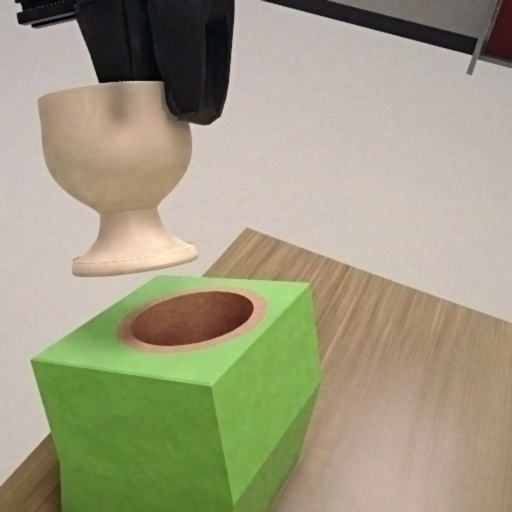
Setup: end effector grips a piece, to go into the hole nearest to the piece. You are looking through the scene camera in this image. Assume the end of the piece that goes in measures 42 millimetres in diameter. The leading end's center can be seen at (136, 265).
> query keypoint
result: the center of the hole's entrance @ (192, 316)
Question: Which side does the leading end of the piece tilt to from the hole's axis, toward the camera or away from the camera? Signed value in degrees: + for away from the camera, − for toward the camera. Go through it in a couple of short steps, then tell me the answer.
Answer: If it were straight, the piece would be seen about 72° from end-on
It's seen about 83° from end-on
Its tail end leans 83 - 72 = 11° away from the camera, so its leading end points toward the camera
=> -11
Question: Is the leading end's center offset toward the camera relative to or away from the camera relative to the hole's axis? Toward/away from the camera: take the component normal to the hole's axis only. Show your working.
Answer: Leading end at (136, 265), hole at (192, 316)
Gap along the axis ≈ 21.0 mm
Pushed straight in, it lands at (148, 321)
Its miss has a component of 4.1 px away from the camera
Scale that way ≈ 1.14 px/mm
Offset = 4.1 / 1.14 = 3.6 mm
=> away
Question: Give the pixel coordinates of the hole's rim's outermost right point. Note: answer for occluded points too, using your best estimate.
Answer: (252, 303)
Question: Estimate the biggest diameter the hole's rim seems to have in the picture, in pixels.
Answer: 125 px
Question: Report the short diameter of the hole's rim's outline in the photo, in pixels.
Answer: 50 px
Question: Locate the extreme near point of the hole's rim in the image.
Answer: (199, 342)
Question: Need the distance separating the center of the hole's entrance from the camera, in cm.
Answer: 22.1 cm
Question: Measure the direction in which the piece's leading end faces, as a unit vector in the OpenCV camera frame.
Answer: [0.12, 0.99, 0.12]
